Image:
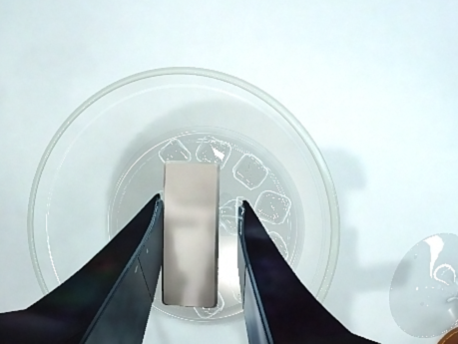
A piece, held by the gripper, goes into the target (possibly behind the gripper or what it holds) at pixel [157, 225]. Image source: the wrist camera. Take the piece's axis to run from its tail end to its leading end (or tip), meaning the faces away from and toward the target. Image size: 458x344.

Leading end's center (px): (192, 233)
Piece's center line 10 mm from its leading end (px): (189, 237)
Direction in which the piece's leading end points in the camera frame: [-0.02, 0.27, 0.96]
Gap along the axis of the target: 17 mm
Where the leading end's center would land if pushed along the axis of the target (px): (202, 232)
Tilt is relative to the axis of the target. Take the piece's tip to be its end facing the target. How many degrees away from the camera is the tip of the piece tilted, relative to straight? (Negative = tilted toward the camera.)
8°
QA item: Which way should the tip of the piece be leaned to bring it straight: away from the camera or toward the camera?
The tip should be leaned 8° toward the camera.
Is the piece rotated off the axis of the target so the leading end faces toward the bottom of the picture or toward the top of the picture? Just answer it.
Up
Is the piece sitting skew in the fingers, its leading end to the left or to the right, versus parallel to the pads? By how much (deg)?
0°
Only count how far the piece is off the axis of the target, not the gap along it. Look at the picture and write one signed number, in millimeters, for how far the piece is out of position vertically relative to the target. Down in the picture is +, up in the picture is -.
+3 mm
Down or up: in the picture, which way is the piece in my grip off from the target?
down
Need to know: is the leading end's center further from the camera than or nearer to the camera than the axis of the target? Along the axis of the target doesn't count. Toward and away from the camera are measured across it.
Nearer
